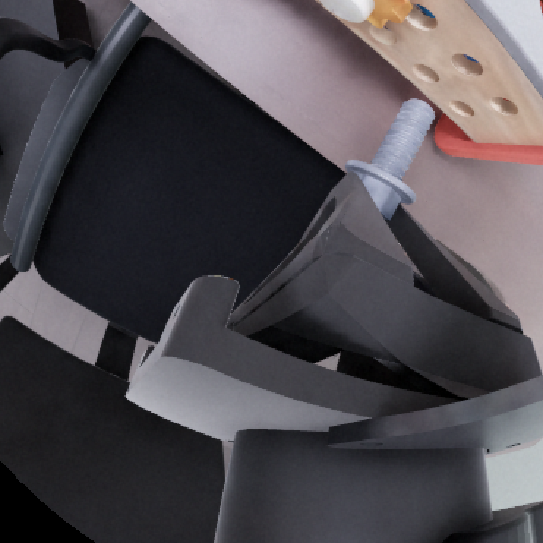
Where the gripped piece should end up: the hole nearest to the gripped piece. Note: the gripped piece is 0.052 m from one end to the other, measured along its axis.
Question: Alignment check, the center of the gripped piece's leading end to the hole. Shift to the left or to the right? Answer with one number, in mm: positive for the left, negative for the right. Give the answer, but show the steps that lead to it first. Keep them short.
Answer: Leading end at [421, 107], hole at [466, 65]
Gap along the axis ≈ 33.8 mm
Pushed straight in, it lands at [450, 53]
Its miss has a component of 19.7 px to the left
Scale that way ≈ 1.99 px/mm
Offset = 19.7 / 1.99 = 9.9 mm
Final answer: -9.9

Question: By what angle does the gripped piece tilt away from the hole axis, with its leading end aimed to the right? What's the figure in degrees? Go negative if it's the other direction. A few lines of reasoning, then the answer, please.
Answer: Leading end at [421, 107]
30 mm back along its center line: [392, 163]
If it were straight, that would be at [390, 163]
The difference has a component of 1.2 px to the right
At about 2.32 px/mm, that's 1.2 / 2.32 = 0.5 mm
Its tail end leans asin(0.5 / 30) = 1° that way, so its leading end points to the left
Final answer: -1
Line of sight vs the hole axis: 57°
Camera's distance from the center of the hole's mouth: 17.2 cm
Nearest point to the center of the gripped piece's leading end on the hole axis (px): [439, 119]
